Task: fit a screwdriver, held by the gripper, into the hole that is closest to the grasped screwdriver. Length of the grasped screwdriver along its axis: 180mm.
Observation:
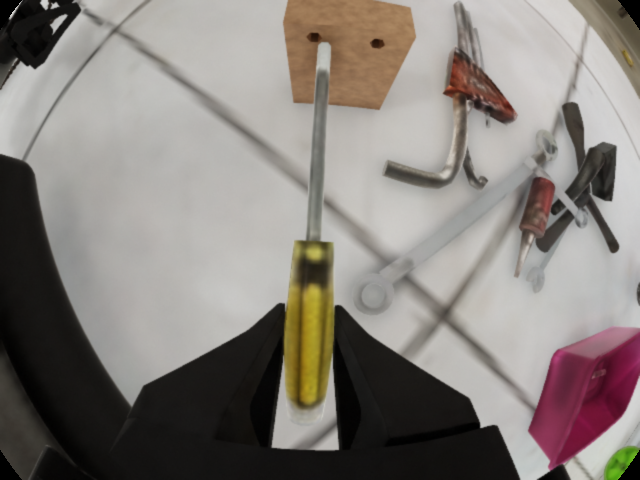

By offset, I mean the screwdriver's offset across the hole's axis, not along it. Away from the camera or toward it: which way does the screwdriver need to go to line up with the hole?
toward
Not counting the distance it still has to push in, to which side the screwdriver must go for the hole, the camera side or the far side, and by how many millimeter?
To the camera side, 3.6 mm.
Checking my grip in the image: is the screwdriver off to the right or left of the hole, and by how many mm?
Right, 5.5 mm
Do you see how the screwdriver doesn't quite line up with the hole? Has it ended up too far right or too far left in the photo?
It's ended up too far right.
